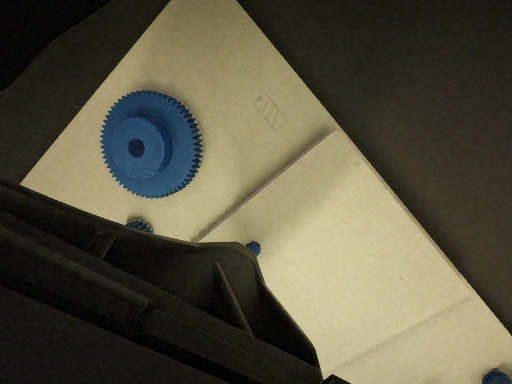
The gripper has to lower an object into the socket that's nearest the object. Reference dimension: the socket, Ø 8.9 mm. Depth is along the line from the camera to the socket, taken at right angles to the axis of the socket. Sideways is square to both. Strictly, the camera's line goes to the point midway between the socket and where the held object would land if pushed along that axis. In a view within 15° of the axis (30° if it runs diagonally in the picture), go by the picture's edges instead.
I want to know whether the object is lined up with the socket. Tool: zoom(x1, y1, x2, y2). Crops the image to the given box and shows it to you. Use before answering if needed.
zoom(210, 190, 310, 290)
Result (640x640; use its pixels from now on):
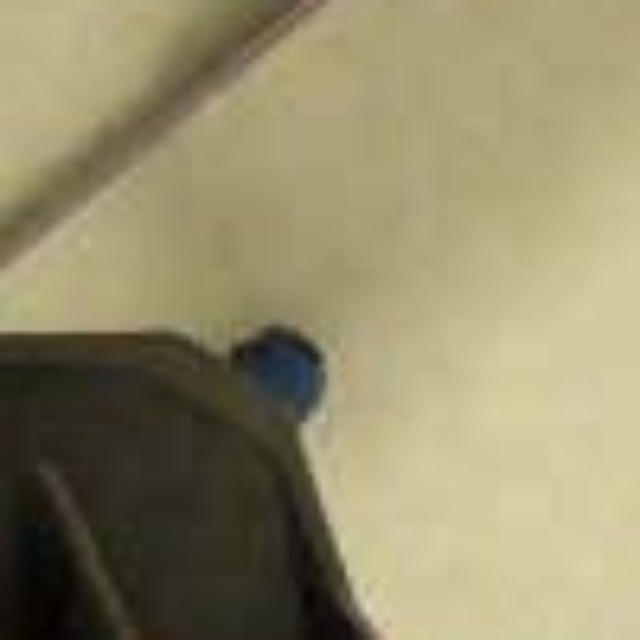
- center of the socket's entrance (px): [275, 376]
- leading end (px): [272, 379]
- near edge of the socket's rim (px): [299, 335]
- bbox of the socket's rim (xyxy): [225, 327, 325, 424]
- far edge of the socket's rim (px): [251, 416]
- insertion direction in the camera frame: [0.22, -0.20, 0.96]
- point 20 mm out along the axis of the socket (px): [216, 474]
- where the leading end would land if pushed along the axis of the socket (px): [276, 372]
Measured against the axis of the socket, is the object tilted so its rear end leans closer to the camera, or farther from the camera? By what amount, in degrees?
Hard to tell from this view: probably between 25° closer and 11° farther. I'd look again from closer, or from another side.
